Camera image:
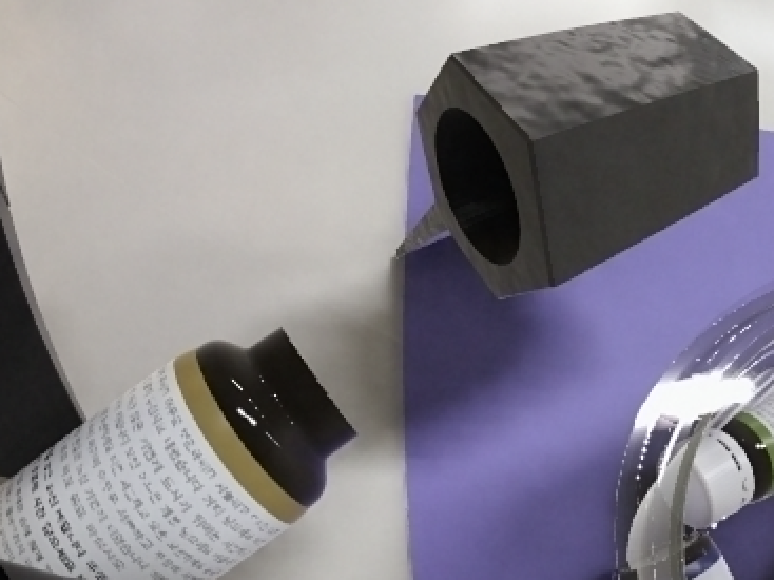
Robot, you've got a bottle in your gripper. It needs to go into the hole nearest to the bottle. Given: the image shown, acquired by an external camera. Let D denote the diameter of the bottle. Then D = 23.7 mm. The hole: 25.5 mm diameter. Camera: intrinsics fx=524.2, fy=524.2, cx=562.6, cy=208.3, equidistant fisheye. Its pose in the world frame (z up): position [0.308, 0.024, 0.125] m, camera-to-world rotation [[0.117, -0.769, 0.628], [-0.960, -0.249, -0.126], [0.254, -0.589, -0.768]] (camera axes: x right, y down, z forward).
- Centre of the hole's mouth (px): [472, 188]
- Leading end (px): [318, 381]
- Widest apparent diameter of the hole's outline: 167 px
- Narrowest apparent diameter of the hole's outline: 66 px
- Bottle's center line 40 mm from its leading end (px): [87, 545]
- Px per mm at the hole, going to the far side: 2.6
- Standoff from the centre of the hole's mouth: 33 mm
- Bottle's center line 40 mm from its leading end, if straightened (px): [59, 494]
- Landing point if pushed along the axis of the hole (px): [535, 277]
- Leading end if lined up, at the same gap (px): [270, 268]
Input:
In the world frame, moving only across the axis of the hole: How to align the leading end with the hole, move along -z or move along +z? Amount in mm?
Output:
0 mm
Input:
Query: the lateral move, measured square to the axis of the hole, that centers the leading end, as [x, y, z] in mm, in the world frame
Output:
[12.7, 11.8, 0.0]
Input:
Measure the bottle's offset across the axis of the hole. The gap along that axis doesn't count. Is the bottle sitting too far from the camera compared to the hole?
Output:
No
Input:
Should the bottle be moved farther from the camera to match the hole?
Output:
Yes
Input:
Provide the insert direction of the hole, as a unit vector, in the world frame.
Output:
[0.68, -0.73, 0.00]
